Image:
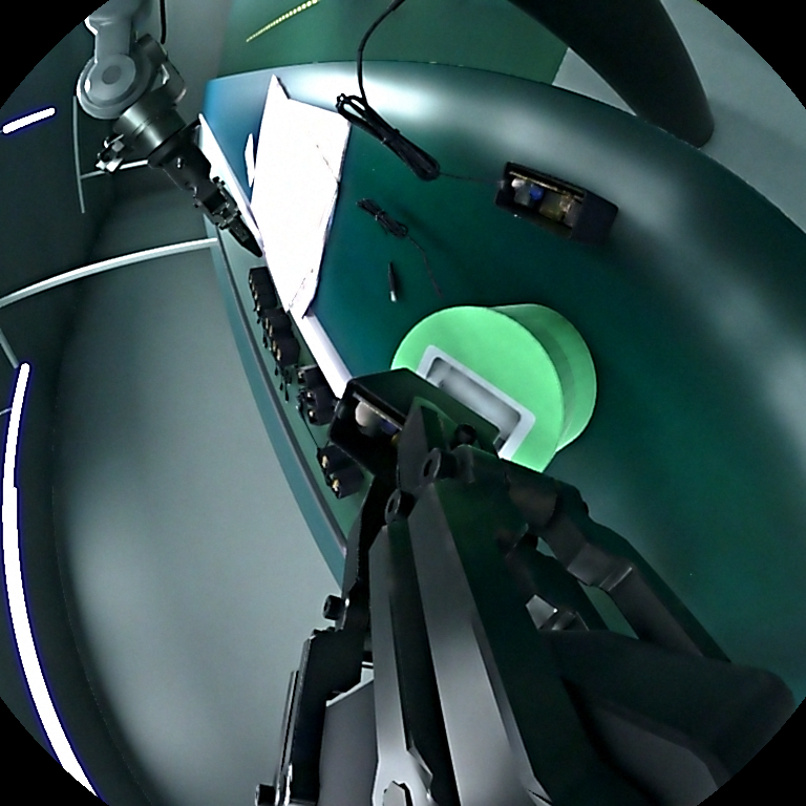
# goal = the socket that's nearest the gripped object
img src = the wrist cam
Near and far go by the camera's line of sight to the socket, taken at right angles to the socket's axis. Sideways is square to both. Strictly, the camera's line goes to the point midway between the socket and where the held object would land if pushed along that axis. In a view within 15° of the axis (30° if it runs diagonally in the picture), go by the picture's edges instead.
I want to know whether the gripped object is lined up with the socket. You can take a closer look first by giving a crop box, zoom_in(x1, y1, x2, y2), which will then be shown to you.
zoom_in(310, 260, 610, 560)
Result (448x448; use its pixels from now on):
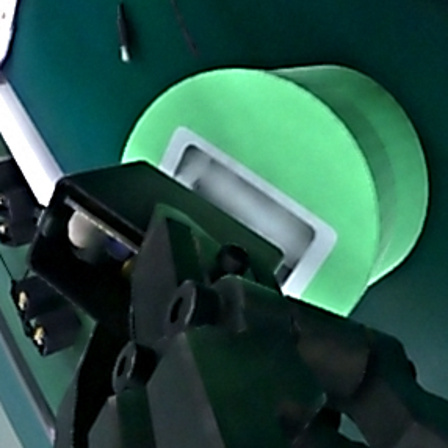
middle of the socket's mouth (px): (232, 219)
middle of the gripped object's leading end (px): (191, 240)
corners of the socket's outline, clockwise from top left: (188, 140), (319, 231), (274, 299), (157, 209)
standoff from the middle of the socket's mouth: 25.5 mm
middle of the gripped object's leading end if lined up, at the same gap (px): (191, 240)
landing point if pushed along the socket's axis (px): (232, 219)
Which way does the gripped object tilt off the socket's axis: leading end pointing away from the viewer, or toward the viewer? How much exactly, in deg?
10° away
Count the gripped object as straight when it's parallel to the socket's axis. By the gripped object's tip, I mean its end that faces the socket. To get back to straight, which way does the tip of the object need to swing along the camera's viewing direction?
Toward the camera
